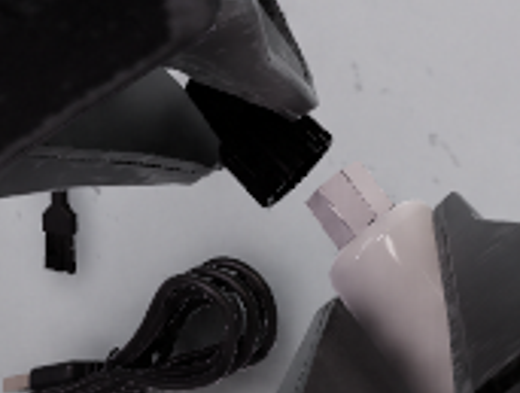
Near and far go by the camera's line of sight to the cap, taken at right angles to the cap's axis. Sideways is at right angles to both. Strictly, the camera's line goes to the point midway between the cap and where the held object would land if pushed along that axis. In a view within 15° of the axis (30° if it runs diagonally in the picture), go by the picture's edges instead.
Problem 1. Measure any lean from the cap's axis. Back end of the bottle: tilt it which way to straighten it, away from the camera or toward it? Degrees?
Away from the camera, 5.2°
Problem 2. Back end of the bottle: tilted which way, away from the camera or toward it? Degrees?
Toward the camera, 5.2°
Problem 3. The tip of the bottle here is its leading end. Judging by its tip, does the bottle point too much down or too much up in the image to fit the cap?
up
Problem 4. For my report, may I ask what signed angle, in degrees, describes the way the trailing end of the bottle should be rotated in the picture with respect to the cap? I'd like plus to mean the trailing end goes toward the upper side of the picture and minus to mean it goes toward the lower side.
+7.5°
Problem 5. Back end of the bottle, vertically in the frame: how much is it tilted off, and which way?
7.5°, down
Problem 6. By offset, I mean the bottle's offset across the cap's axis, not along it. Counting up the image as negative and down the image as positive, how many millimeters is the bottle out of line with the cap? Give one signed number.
-3 mm
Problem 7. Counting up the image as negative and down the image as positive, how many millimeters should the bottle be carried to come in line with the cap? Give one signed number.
+3 mm
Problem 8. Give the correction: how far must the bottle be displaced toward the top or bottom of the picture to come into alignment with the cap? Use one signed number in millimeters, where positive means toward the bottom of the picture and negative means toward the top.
+3 mm
